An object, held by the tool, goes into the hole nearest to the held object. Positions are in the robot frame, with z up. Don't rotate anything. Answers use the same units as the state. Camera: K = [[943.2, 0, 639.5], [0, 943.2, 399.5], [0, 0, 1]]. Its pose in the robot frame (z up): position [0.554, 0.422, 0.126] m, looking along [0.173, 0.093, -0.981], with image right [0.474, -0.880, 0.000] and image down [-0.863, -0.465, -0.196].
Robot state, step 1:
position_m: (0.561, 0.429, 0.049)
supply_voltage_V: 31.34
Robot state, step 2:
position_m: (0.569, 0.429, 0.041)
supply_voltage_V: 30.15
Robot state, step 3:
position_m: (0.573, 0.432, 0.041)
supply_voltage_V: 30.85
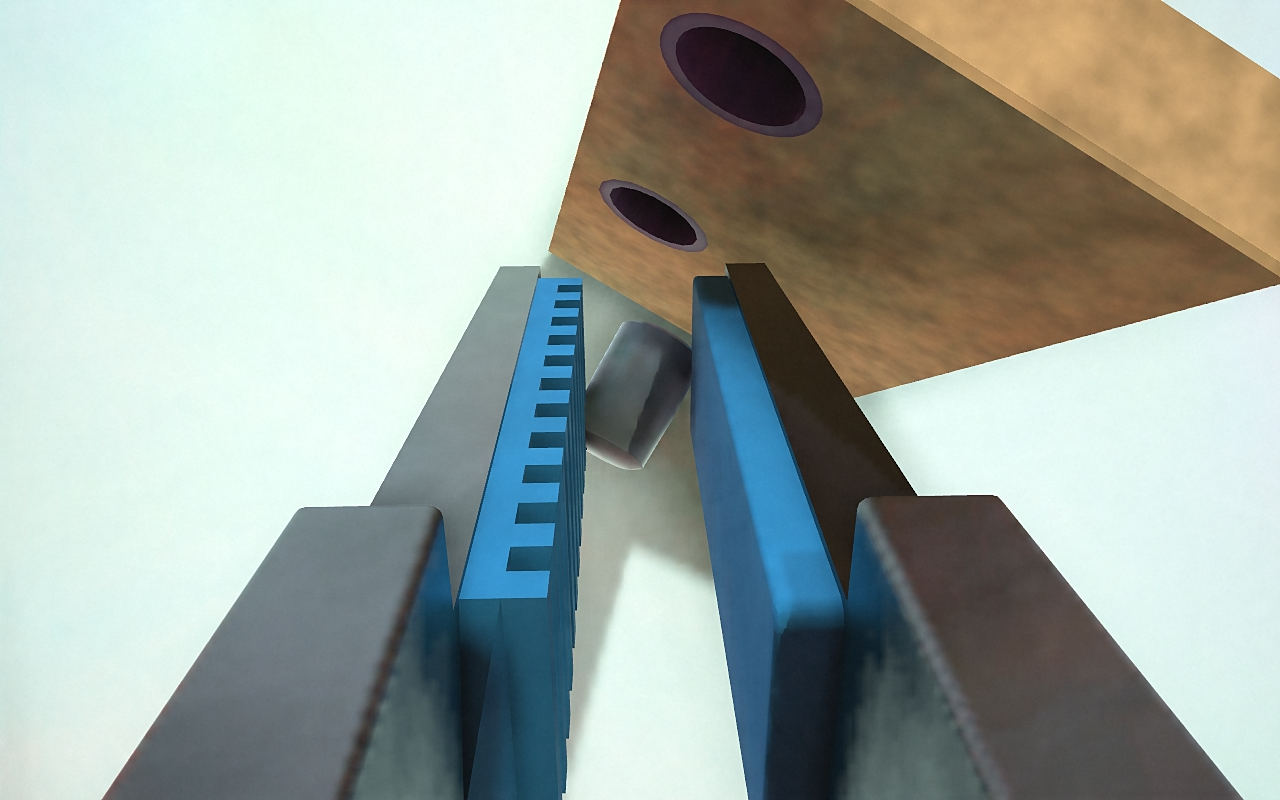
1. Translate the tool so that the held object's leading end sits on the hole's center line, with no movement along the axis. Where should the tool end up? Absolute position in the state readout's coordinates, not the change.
(0.573, 0.439, 0.039)
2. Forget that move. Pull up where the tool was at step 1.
(0.561, 0.429, 0.049)
